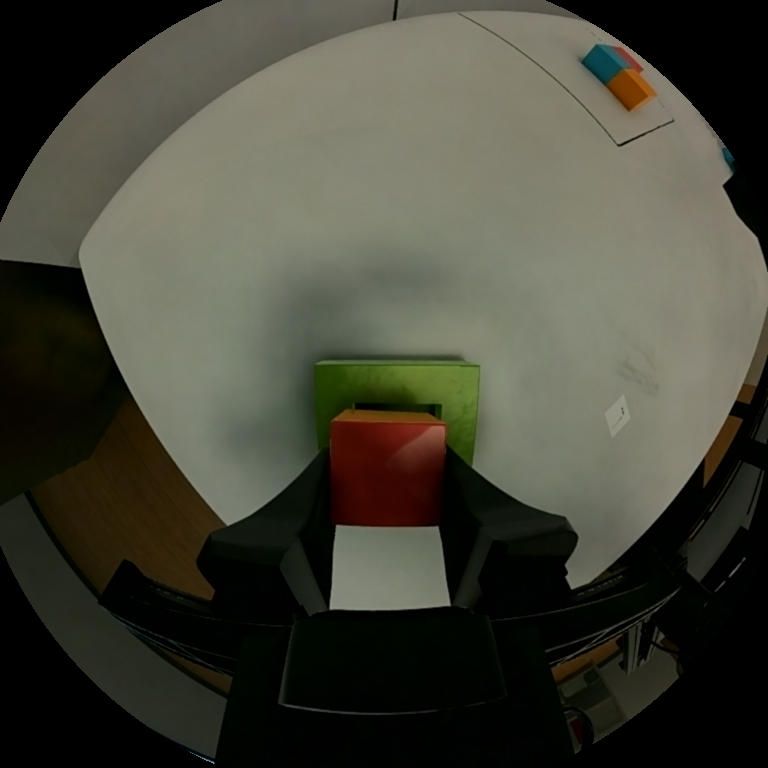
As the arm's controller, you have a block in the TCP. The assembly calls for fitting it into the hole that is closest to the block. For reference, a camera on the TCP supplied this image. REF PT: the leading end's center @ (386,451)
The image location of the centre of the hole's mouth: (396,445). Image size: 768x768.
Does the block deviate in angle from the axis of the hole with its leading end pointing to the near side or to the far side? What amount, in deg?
far side, 9°

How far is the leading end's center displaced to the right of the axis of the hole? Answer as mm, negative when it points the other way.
-5.8

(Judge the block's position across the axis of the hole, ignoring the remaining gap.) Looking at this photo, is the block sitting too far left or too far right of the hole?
It's sitting too far left.

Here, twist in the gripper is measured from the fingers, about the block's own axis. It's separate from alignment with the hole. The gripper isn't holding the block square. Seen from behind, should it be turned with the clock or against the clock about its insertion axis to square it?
It should be turned against the clock.

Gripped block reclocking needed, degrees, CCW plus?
+3°

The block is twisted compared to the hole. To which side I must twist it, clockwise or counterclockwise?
Counterclockwise

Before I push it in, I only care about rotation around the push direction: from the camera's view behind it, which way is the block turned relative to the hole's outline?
Clockwise
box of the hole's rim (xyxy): [351, 402, 442, 483]
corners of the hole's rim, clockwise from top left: (351,402), (442,402), (437,482), (354,483)
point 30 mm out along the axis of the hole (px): (401,471)
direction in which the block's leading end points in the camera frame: [-0.01, 0.01, 1.00]
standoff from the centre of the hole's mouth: 8.8 mm
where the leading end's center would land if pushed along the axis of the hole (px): (385,445)
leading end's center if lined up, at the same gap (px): (398,451)
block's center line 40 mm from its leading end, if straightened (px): (389,494)
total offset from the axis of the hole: 5.8 mm
